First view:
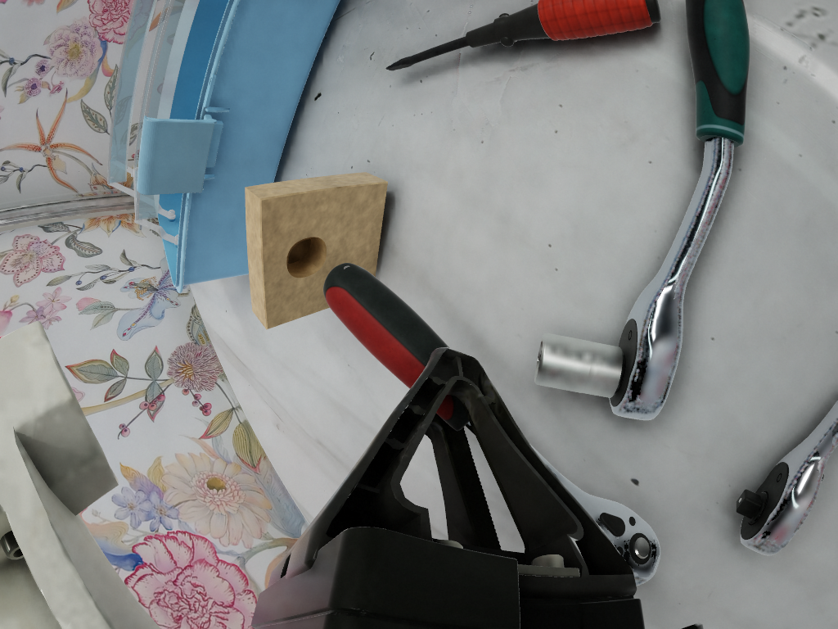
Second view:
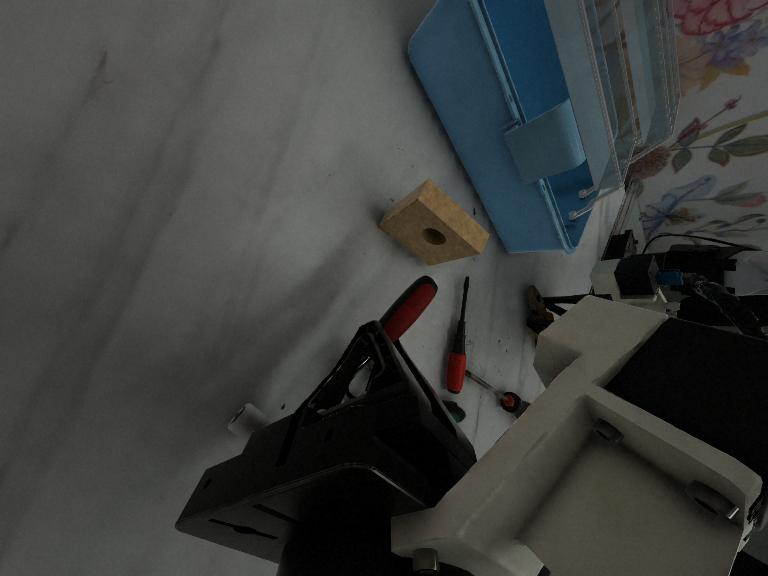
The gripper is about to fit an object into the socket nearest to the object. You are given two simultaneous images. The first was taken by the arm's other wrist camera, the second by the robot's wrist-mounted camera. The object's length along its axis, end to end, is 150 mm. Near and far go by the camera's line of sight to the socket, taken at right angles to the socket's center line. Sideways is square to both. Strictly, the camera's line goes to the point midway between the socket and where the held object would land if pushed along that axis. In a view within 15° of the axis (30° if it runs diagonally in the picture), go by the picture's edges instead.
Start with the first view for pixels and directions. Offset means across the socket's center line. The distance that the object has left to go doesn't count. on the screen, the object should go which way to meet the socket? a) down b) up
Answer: a

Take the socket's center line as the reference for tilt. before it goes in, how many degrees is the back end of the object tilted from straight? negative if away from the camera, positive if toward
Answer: -15.8°

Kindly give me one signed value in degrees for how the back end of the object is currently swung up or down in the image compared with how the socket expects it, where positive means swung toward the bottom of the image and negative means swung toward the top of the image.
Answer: +5.2°

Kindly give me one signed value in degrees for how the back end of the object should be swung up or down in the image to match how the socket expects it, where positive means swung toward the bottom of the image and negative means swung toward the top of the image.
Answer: -5.2°

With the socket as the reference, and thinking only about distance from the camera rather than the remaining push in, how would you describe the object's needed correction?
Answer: Further from the camera

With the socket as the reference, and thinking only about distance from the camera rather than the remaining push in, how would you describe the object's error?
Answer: Closer to the camera than the target

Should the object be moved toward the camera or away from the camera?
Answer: away from the camera
